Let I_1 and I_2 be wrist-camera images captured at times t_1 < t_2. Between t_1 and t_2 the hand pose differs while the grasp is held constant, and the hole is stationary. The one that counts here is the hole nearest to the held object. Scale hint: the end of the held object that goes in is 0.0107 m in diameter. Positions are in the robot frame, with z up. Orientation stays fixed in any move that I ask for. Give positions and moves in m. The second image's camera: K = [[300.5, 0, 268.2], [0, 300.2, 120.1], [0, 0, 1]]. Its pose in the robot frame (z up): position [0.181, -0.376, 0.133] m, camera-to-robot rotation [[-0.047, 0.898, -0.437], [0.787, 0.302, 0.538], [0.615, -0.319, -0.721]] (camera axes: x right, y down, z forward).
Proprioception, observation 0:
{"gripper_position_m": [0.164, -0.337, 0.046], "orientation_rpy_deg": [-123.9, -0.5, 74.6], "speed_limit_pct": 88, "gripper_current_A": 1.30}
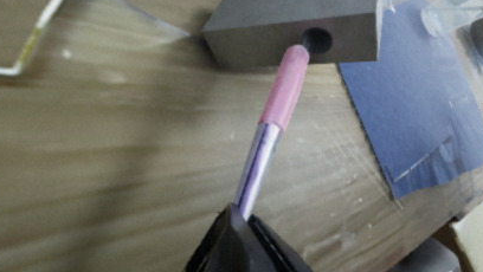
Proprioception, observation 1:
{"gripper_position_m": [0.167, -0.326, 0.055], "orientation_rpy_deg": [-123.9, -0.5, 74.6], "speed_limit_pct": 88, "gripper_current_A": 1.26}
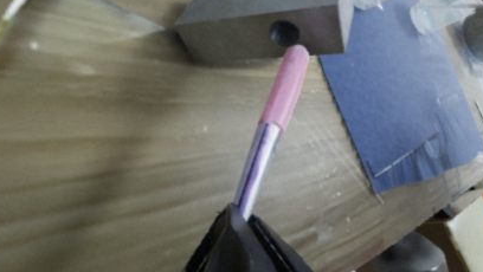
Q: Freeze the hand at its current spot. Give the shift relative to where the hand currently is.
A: [0.000, 0.000, 0.000]
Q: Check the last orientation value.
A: [-123.9, -0.5, 74.6]
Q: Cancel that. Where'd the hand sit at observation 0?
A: [0.164, -0.337, 0.046]
